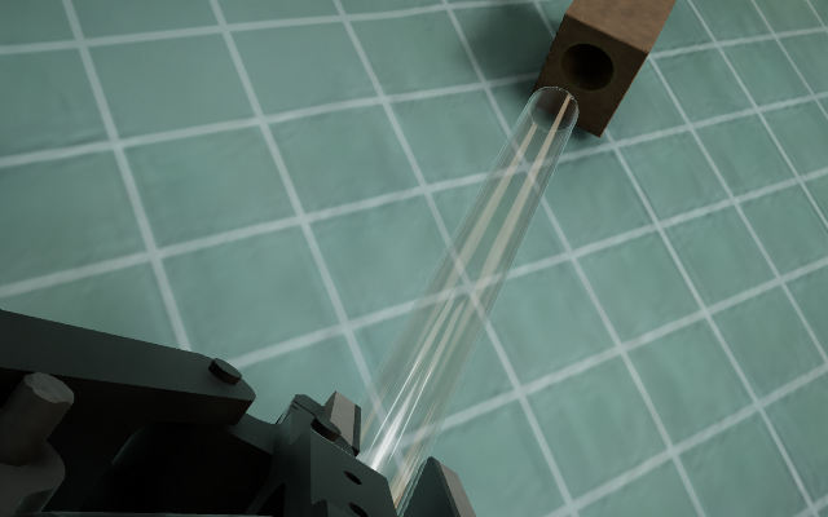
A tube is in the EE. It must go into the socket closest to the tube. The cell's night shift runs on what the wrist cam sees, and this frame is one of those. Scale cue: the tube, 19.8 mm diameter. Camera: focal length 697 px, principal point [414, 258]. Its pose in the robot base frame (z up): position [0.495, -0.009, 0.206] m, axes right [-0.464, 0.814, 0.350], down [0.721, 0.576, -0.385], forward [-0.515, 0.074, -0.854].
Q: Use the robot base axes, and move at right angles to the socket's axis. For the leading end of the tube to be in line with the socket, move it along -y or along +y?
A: +y
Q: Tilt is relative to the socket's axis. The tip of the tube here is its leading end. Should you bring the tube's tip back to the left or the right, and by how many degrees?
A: The right, 2°
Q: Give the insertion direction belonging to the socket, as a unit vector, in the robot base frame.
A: [-1.00, 0.00, 0.00]
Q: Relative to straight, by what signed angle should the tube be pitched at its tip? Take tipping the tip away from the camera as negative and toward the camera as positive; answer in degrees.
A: +13°
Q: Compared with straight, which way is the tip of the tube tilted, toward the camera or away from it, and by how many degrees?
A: Away from the camera, 13°
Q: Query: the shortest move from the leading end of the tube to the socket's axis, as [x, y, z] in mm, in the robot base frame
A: [0.0, 0.8, 13.6]
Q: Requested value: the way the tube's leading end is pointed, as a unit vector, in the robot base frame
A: [-0.97, 0.00, -0.23]
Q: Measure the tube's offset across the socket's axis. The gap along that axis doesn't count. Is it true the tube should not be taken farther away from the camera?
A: Yes
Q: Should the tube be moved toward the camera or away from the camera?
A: toward the camera
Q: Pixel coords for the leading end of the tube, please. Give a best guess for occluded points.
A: [552, 109]
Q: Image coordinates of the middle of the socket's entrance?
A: [586, 67]
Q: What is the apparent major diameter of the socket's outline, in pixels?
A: 55
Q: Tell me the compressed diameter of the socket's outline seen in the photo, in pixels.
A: 45
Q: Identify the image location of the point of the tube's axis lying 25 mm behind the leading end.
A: [536, 142]
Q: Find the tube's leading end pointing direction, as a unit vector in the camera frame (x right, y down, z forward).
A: [0.37, -0.61, 0.70]
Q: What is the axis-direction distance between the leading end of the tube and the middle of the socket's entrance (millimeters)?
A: 14
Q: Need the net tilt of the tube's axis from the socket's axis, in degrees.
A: 13
